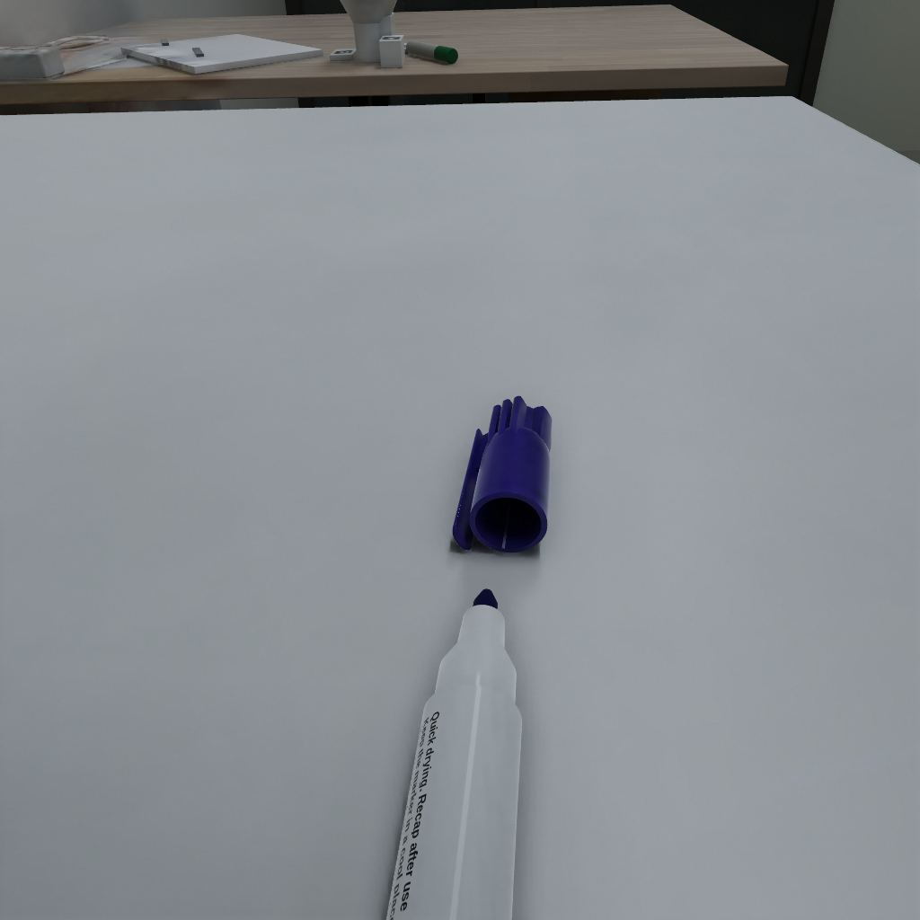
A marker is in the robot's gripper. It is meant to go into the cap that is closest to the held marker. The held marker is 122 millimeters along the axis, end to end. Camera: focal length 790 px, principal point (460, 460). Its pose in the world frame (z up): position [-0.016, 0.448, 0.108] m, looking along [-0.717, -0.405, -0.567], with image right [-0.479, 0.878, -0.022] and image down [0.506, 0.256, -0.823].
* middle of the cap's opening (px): (508, 523)
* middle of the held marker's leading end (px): (487, 591)
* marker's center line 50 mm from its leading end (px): (456, 855)
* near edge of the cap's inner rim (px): (511, 497)
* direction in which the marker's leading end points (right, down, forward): [0.11, -0.54, 0.84]
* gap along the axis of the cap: 18.7 mm
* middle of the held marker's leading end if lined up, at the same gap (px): (499, 589)
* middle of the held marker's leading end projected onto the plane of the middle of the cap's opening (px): (496, 525)

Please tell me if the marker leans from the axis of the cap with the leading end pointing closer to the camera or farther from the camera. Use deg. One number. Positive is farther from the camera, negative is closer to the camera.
2

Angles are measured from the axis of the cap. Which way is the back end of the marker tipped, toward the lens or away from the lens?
Toward the lens

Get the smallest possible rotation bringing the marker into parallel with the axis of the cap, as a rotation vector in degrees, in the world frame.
[-1, 2, -1]

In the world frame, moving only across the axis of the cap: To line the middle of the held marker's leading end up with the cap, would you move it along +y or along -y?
+y

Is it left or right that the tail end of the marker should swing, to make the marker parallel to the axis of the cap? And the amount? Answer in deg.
left, 1°

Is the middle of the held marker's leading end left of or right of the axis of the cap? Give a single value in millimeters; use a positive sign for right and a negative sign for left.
-2.2

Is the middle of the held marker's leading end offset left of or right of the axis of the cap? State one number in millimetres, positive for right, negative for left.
-2.2

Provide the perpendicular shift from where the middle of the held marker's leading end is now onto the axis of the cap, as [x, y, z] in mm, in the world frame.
[-0.8, 2.1, 0.6]

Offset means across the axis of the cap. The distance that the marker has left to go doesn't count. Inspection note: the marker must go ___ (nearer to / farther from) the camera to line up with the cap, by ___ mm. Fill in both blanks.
Nearer to, 0.9 mm

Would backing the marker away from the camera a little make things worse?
Yes

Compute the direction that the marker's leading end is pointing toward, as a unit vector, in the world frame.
[-0.92, -0.38, -0.03]
